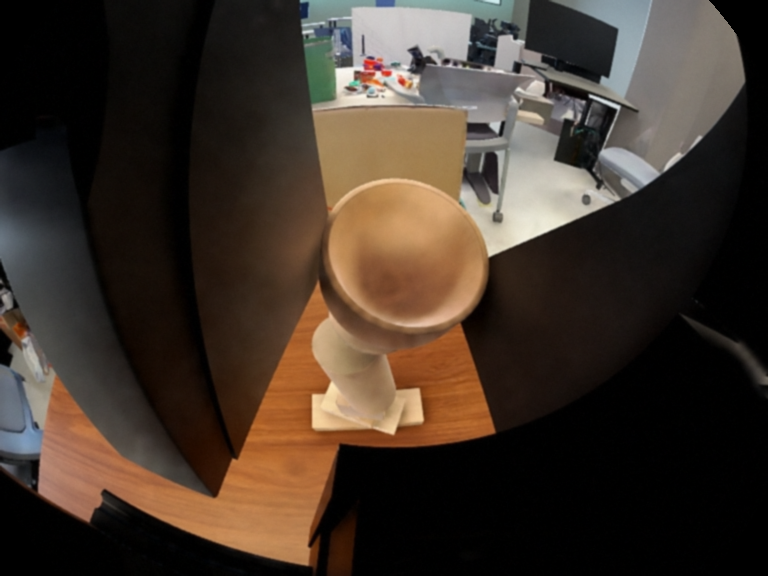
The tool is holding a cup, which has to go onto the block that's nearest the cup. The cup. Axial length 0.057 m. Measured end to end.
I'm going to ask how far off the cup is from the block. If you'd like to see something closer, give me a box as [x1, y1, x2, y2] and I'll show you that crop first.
[260, 100, 530, 370]
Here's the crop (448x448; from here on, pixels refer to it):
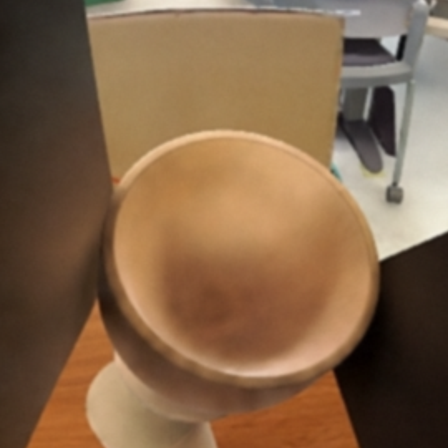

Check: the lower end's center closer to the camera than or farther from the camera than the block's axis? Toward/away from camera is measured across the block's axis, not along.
Farther

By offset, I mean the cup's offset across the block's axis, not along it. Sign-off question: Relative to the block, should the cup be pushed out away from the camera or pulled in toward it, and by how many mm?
In toward the camera, 8.7 mm

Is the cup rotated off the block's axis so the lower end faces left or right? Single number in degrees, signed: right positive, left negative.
-8

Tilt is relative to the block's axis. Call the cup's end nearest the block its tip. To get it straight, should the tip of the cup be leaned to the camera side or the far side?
Lean it 18° to the camera side.

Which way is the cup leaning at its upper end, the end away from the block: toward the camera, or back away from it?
Toward the camera
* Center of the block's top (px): (142, 400)
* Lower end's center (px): (192, 344)
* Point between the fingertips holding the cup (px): (219, 272)
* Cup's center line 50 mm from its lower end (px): (239, 263)
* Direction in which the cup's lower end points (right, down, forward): [-0.19, 0.33, 0.92]
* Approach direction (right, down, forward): [-0.01, 0.59, 0.80]
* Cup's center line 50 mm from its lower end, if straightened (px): (188, 197)
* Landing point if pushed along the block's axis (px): (192, 367)
